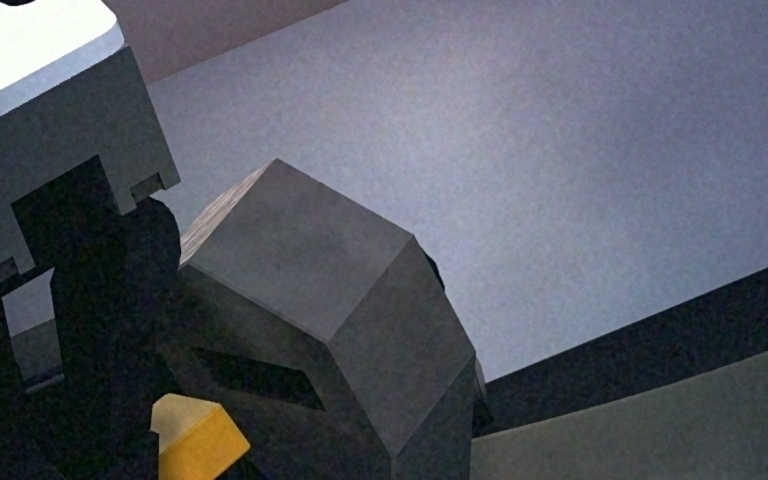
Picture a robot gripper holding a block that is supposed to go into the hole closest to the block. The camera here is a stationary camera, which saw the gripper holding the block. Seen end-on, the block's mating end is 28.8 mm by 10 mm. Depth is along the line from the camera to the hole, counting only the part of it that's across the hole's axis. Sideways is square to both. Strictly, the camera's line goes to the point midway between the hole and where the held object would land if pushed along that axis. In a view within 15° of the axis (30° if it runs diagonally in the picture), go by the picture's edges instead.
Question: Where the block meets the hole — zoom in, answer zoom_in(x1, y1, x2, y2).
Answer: zoom_in(90, 160, 410, 480)
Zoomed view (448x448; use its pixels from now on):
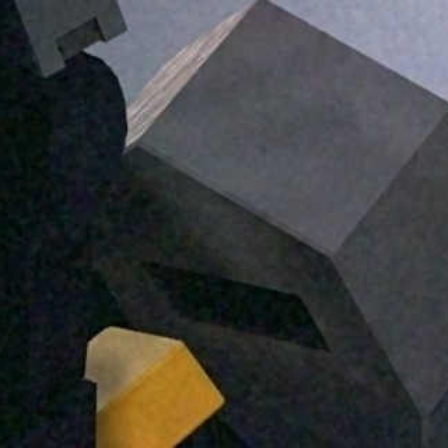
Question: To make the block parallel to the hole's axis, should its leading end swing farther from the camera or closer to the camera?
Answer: Farther
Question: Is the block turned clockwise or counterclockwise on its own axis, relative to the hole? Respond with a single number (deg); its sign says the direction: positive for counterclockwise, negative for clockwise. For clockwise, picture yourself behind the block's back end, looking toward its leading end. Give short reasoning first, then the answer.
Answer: Across its leading end, its midline runs from (145, 331) to (189, 391)
Matched to the hole, that would run from (151, 334) to (183, 388)
So it's rolled about 20° counterclockwise
Answer: 20
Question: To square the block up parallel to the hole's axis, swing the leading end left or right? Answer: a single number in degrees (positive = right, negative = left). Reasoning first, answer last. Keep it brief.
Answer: Leading end at (167, 361)
10 mm back along its center line: (109, 410)
If it were straight, that would be at (122, 417)
The difference has a component of 14.0 px left
At about 7.79 px/mm, that's 14.0 / 7.79 = 1.8 mm
Its back end leans asin(1.8 / 10) = 10° that way, so its leading end points right
Answer: -10
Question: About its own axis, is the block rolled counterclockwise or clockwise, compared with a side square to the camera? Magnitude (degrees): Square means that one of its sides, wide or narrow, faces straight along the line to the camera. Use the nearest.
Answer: 16° clockwise
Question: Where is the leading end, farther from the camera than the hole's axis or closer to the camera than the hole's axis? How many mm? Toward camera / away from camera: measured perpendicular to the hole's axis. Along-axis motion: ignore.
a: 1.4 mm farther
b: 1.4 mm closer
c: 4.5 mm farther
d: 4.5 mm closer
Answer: b
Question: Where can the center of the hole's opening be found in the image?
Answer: (234, 305)
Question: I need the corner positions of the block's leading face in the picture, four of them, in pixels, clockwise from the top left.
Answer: (108, 324), (184, 340), (229, 401), (151, 382)
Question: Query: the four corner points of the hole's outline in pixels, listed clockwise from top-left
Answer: (139, 259), (298, 295), (332, 352), (174, 315)
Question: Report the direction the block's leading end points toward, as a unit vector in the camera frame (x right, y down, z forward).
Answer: [0.73, -0.61, 0.31]
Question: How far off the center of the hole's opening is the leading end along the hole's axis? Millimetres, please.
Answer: 12.9 mm
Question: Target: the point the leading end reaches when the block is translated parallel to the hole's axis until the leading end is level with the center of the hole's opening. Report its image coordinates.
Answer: (224, 291)
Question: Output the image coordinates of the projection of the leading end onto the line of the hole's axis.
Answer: (177, 375)
